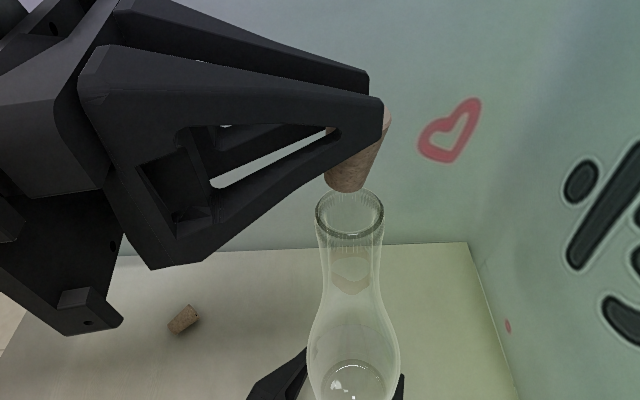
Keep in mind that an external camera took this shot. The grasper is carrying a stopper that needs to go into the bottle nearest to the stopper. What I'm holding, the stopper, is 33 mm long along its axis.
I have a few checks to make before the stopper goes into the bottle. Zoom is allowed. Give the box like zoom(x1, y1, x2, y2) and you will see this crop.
zoom(260, 130, 380, 250)
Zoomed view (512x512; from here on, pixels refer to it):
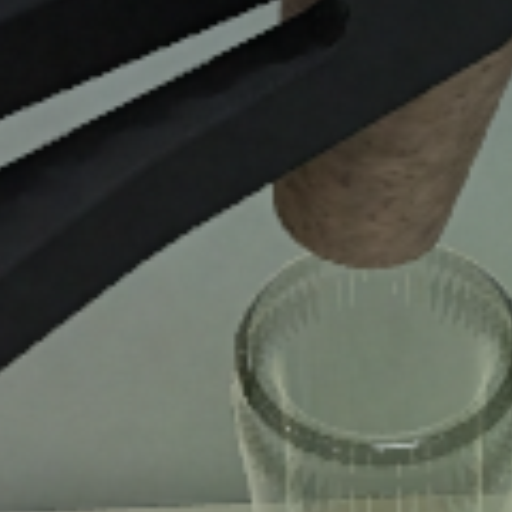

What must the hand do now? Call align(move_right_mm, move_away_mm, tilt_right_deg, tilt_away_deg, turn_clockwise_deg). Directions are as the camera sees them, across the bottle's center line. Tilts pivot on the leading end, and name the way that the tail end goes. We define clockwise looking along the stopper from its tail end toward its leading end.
align(1.7, -11.6, -11, -1, 0)
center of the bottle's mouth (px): (380, 336)
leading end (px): (358, 211)
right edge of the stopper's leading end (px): (444, 219)
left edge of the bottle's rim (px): (263, 341)
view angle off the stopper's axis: 46°
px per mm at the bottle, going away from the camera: 8.2
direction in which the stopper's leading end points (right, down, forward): [-0.11, 0.67, 0.74]
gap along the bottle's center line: 5.0 mm
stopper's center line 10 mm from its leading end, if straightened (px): (354, 134)
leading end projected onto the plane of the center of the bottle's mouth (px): (359, 247)
